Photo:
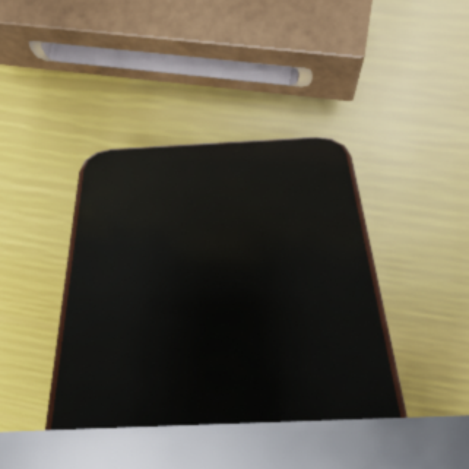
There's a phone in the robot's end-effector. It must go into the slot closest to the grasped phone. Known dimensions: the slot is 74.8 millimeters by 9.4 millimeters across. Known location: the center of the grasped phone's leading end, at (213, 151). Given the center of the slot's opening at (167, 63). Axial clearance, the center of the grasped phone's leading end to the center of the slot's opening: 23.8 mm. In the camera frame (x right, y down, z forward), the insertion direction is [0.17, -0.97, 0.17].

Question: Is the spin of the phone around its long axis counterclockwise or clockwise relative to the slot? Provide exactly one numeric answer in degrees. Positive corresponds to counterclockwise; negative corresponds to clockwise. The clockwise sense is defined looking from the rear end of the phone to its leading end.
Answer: 0

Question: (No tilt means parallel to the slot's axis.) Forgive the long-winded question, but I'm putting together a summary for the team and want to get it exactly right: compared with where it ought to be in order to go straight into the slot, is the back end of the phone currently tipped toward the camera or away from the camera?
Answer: Toward

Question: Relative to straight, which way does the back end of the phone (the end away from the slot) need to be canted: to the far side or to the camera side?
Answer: Far side

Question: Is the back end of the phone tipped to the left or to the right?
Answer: right

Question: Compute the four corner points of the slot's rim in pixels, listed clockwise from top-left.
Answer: (38, 42), (299, 68), (298, 85), (48, 60)

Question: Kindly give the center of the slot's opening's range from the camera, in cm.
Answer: 20.9 cm

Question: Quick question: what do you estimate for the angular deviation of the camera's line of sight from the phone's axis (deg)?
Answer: 41

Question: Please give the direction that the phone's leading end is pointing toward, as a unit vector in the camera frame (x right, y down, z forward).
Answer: [0.00, -0.80, 0.59]

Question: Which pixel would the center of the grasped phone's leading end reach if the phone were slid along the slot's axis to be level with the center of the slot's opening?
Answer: (227, 73)

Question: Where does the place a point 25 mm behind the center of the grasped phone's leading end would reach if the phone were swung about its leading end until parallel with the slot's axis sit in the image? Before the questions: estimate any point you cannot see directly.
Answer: (198, 236)
